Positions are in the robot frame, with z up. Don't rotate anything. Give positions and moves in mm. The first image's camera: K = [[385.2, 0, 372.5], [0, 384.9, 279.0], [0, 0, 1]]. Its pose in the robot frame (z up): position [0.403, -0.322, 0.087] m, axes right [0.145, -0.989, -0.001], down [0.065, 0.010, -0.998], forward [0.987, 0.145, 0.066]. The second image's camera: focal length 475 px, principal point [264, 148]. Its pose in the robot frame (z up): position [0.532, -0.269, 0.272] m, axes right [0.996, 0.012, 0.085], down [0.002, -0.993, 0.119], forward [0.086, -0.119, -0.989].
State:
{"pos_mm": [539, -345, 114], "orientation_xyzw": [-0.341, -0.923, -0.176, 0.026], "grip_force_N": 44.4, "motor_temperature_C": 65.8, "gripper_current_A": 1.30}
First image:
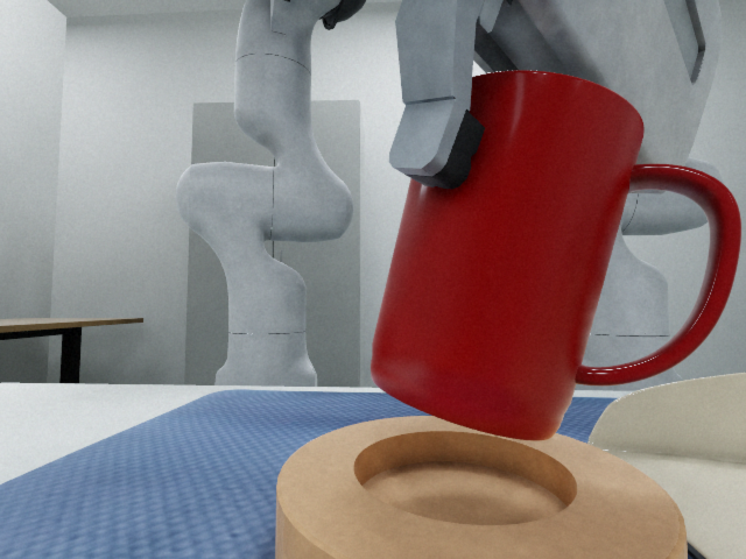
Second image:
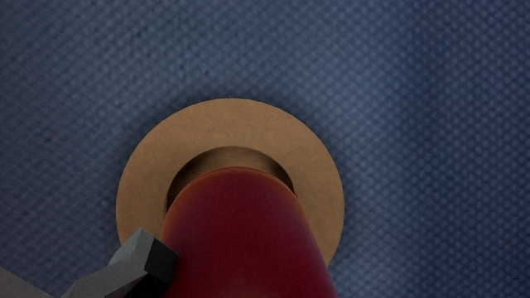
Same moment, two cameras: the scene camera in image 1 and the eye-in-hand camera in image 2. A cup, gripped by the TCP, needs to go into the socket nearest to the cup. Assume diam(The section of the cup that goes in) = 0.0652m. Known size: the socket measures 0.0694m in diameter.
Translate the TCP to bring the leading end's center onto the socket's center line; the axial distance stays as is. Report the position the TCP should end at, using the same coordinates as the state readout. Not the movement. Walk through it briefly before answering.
Now at [539, -345, 114]
Move by [-1, 0, 0]
x: 539 - 1 = 538
y: -345 + 0 = -345
z: 114 + 0 = 114
Final answer: [538, -345, 114]
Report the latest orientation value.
[-0.341, -0.923, -0.176, 0.026]
